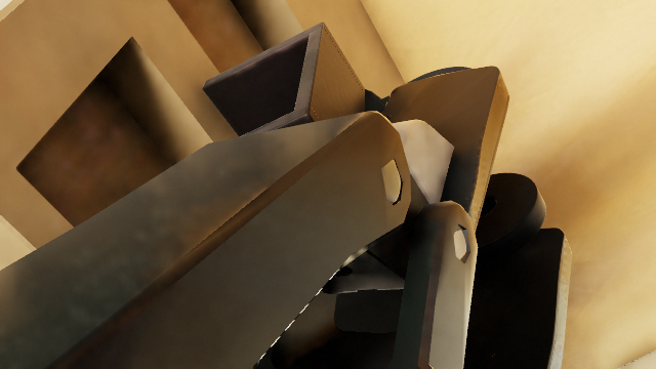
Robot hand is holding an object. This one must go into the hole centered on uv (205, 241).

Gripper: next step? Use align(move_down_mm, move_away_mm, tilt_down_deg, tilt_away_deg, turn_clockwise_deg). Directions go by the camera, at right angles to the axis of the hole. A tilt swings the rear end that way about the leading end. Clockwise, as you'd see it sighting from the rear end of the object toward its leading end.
align(-4.6, -19.6, 10, -10, 0)

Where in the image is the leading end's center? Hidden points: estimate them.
[285, 249]

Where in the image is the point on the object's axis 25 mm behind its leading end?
[382, 212]

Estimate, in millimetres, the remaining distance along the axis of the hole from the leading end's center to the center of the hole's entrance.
6 mm

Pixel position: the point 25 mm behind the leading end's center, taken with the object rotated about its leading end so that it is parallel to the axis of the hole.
[380, 234]

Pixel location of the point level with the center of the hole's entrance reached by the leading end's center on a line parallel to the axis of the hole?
[265, 252]
